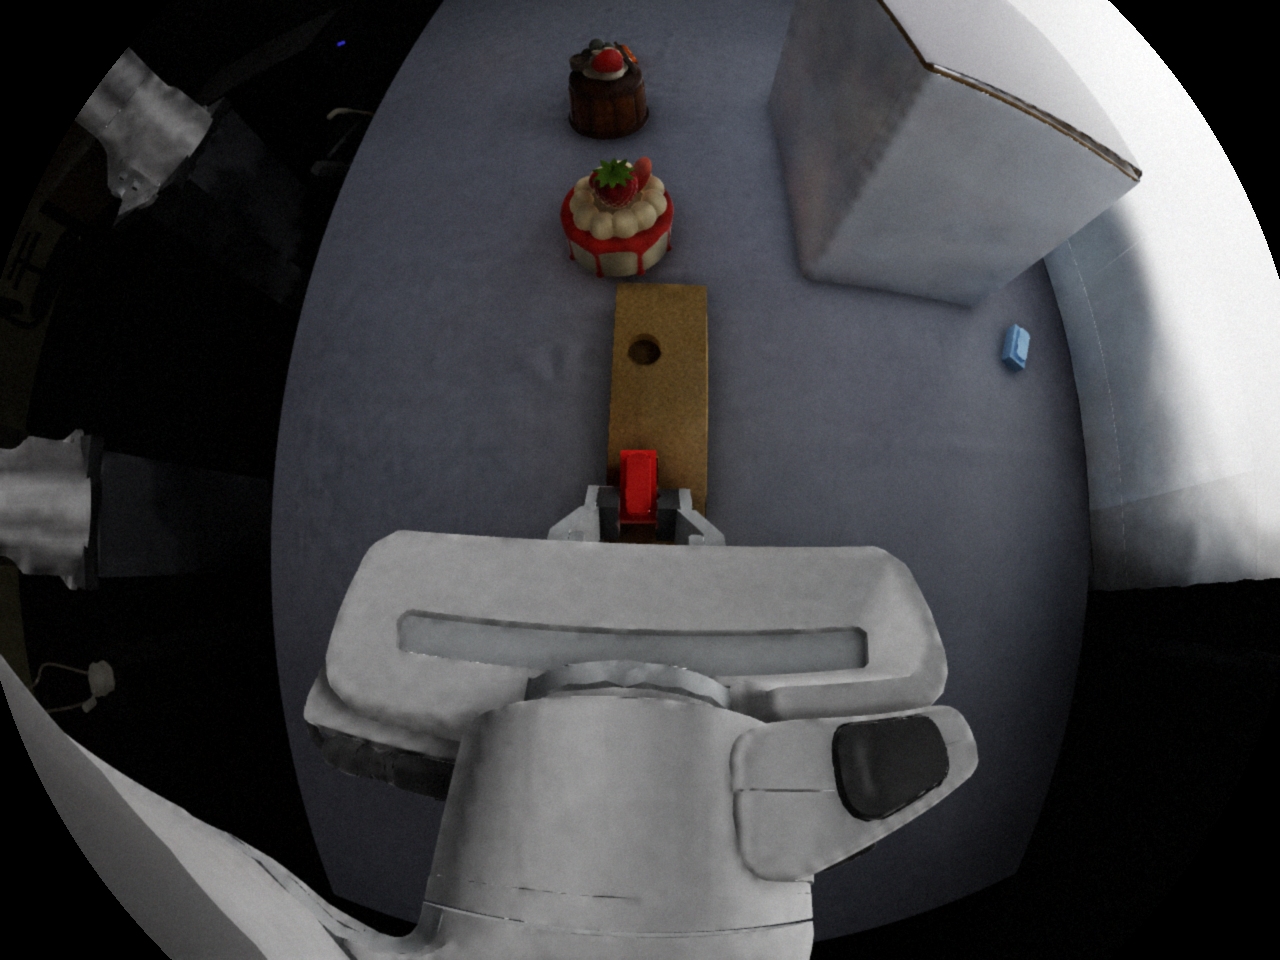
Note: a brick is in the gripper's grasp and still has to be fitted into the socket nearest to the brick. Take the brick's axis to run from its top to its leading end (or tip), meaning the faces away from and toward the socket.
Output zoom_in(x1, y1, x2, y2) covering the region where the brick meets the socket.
zoom_in(550, 420, 690, 560)
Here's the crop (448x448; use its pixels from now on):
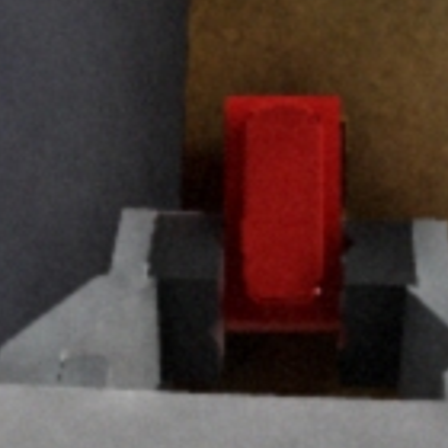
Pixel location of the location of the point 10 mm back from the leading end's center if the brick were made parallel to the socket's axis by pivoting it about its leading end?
[282, 214]
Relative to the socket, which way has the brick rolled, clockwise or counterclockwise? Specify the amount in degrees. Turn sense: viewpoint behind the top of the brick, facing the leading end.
1.9° counterclockwise
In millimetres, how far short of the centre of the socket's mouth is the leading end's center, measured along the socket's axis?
Unclear from nearly end-on: about 0 to 11 mm. A side view would settle it.
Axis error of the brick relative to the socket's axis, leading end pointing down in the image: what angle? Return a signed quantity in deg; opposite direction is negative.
5.8
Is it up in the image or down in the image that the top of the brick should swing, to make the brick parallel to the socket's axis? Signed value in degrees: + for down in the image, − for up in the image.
5.8
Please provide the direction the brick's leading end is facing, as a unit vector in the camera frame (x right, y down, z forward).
[0.01, 0.20, 0.98]
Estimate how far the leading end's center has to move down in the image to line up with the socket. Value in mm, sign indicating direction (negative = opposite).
-0.4
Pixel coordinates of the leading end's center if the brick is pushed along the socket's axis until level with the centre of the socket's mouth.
[284, 224]
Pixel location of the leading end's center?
[283, 220]
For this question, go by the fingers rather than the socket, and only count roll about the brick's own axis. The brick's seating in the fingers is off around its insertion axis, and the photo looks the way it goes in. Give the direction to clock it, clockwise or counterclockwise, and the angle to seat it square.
clockwise, 1.9°
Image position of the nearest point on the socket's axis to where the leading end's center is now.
[284, 217]
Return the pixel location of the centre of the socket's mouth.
[285, 222]
